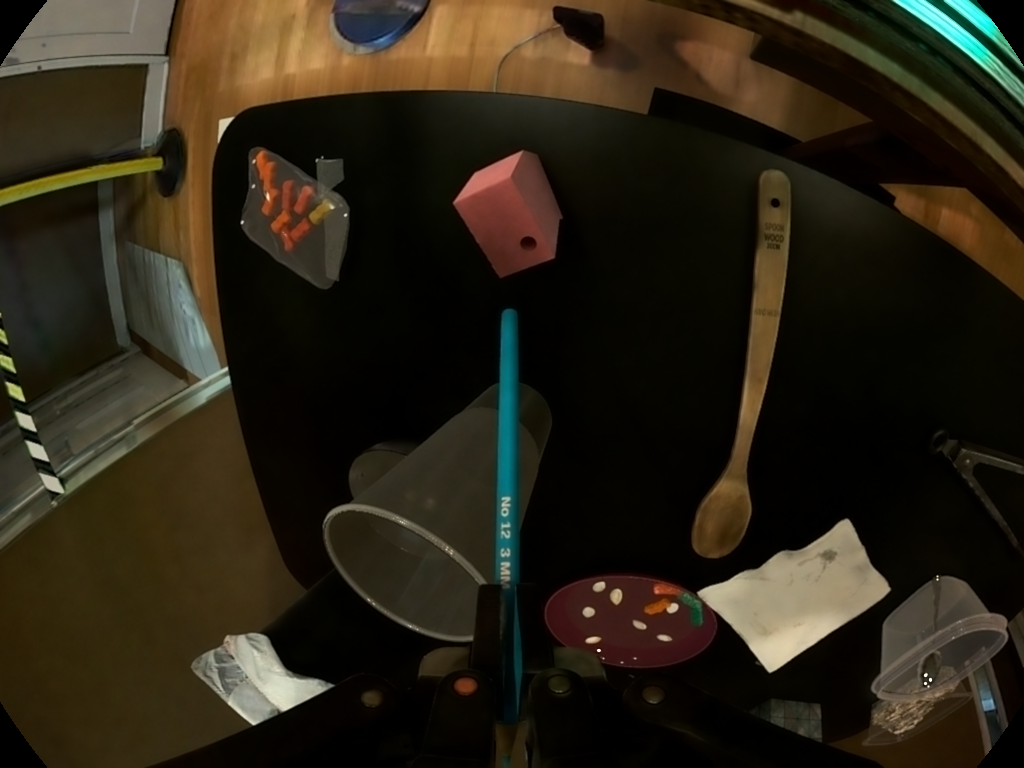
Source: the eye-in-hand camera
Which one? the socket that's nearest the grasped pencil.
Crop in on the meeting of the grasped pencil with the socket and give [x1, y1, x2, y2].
[440, 200, 600, 360]
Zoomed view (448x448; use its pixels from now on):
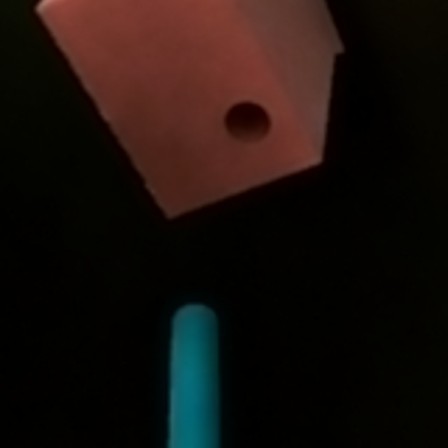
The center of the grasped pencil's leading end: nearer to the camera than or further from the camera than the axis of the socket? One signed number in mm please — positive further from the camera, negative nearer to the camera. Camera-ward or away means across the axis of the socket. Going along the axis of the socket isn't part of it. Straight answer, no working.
15.2
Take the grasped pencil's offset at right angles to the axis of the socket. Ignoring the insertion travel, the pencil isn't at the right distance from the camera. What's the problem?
It's too far from the camera.
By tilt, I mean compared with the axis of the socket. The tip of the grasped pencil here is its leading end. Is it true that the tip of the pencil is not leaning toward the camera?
No
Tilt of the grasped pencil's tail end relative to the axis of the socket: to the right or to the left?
right
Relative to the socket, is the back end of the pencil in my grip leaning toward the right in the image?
Yes
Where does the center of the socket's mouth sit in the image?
(247, 122)
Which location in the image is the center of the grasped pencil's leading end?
(195, 318)
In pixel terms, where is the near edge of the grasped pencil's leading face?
(199, 302)
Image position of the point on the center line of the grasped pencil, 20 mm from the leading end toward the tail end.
(194, 410)
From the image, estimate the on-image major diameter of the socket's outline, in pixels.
48 px
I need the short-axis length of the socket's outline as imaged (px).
41 px
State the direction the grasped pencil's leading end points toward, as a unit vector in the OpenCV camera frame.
[0.00, -0.80, 0.60]
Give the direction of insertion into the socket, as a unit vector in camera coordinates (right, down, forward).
[0.14, -0.72, 0.68]
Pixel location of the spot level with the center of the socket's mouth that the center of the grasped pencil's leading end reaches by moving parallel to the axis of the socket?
(227, 189)
